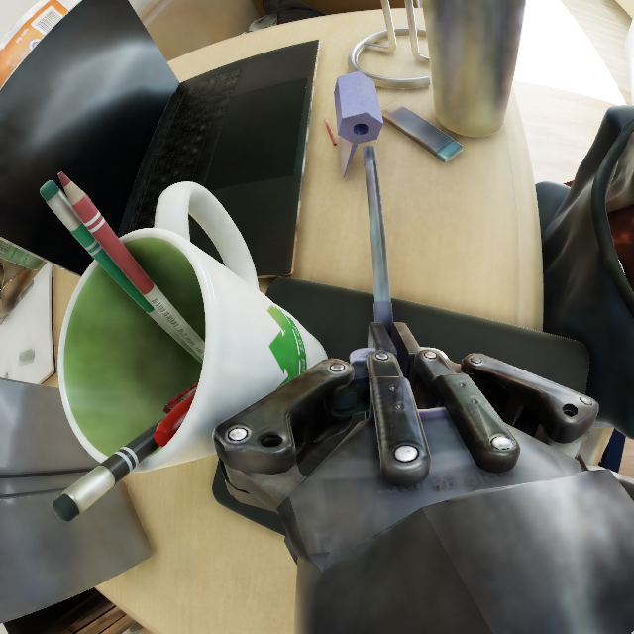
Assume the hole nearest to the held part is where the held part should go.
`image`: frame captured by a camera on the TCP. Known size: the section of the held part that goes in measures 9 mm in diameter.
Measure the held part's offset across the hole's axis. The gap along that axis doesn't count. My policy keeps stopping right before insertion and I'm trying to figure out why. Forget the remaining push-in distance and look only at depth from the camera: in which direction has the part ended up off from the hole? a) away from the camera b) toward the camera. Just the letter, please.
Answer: b
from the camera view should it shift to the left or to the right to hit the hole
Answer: to the left
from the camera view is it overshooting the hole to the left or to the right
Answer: to the right
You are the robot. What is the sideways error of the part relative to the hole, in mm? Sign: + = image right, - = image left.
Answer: +3.7 mm
